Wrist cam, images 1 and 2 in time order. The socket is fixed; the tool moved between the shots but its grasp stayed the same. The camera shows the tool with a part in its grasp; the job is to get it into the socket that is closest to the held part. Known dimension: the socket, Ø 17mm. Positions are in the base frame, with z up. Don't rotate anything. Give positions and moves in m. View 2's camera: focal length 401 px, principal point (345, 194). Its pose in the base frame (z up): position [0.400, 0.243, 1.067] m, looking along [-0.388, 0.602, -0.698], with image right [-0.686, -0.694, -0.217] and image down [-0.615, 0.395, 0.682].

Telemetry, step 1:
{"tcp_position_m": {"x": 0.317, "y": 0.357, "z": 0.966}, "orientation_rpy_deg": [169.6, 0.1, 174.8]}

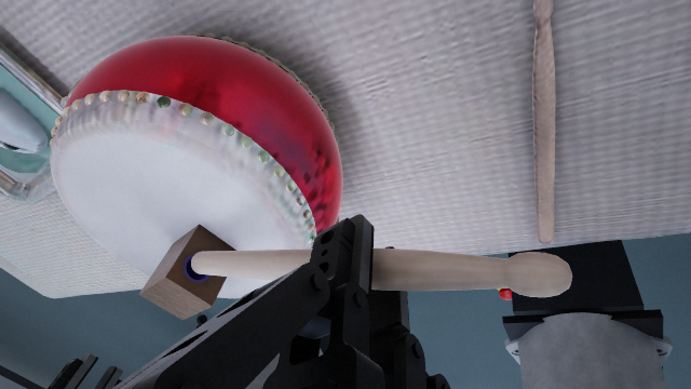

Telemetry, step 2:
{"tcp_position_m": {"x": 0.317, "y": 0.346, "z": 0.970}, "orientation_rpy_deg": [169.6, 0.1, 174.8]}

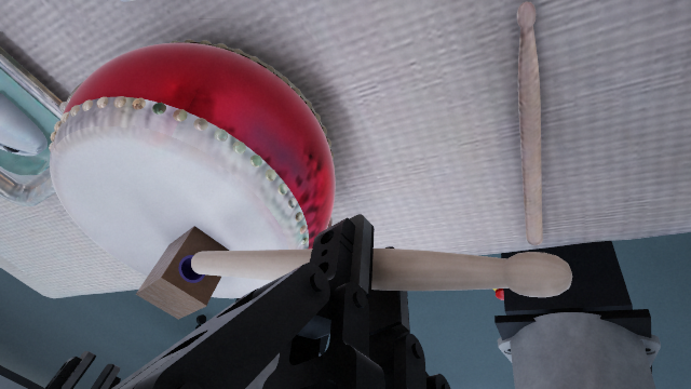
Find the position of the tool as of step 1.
{"x": 0.317, "y": 0.357, "z": 0.966}
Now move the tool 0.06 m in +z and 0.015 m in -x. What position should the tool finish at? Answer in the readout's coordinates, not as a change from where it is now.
{"x": 0.302, "y": 0.346, "z": 1.030}
